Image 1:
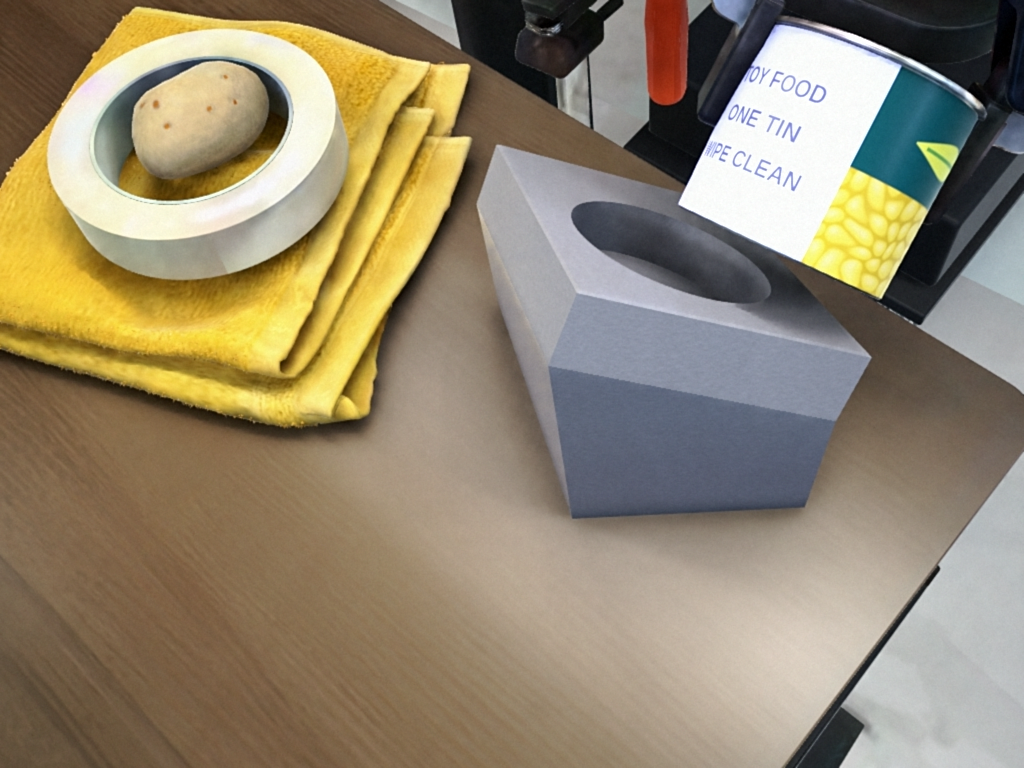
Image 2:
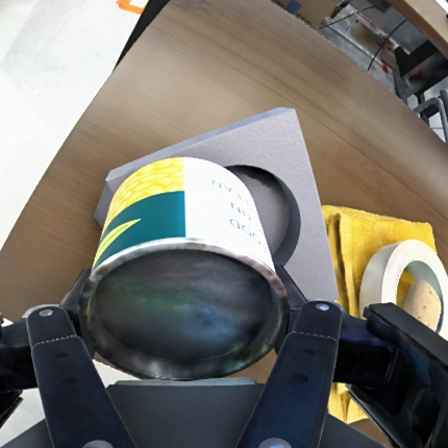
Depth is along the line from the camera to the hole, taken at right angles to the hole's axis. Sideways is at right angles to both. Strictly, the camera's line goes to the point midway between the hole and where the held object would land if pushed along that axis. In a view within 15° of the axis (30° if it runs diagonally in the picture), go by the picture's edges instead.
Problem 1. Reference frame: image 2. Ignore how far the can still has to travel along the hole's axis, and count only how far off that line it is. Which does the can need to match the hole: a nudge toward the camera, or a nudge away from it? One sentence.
It needs a nudge away from the camera.
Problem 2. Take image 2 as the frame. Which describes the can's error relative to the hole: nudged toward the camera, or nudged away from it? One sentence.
It's nudged toward the camera.
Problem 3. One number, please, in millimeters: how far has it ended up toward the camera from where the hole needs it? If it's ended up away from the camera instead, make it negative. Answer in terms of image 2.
+19 mm
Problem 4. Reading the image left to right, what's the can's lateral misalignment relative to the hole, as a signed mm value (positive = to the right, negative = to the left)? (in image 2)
-21 mm
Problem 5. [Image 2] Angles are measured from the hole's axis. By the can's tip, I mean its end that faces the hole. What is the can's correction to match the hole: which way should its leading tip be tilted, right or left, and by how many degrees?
Left, 10 degrees
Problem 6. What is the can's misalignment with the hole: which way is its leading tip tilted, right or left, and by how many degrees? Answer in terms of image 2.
Right, 10 degrees
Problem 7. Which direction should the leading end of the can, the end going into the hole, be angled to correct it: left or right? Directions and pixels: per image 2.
left
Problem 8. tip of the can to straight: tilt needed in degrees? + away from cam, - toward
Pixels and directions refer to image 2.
+12°
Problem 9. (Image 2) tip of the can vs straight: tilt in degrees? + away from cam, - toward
-12°
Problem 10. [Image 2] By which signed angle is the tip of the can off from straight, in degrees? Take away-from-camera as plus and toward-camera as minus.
-12°
